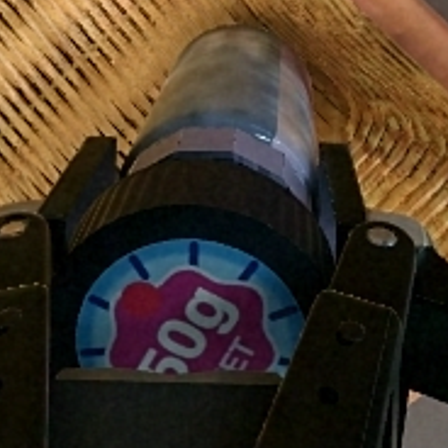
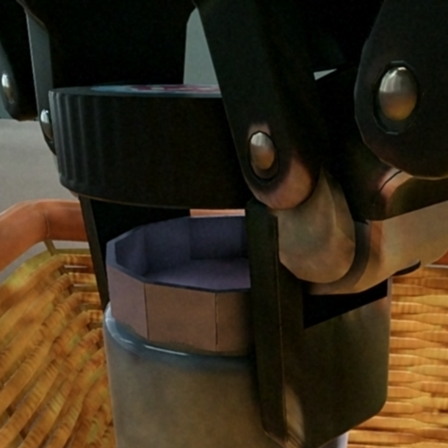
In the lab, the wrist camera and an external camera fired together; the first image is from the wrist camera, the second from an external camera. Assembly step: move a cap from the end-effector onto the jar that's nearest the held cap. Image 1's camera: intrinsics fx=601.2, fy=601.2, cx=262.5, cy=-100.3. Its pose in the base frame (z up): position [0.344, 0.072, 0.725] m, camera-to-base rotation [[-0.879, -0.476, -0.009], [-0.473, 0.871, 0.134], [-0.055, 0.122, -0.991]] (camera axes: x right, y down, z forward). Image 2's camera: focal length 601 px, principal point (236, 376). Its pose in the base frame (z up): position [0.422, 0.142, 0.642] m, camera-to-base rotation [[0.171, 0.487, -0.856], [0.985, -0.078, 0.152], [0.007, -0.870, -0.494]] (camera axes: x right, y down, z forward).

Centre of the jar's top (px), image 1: (208, 250)
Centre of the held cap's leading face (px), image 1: (200, 283)
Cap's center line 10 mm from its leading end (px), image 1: (193, 327)
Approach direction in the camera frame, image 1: [0.06, -0.12, 0.99]
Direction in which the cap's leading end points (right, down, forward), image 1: [0.02, -0.14, 0.99]
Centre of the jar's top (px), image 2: (231, 245)
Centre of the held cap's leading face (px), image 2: (218, 177)
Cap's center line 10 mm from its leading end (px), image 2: (218, 112)
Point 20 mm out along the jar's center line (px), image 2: (231, 126)
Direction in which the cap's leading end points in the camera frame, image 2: [0.00, 0.89, 0.46]
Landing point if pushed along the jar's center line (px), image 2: (219, 247)
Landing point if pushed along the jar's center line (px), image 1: (209, 239)
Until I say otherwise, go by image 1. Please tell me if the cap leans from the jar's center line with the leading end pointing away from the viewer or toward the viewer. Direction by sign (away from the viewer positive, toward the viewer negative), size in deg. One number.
-1
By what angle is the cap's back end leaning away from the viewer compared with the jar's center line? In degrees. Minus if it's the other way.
1
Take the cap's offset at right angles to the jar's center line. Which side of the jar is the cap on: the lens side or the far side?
the lens side
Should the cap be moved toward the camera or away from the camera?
away from the camera
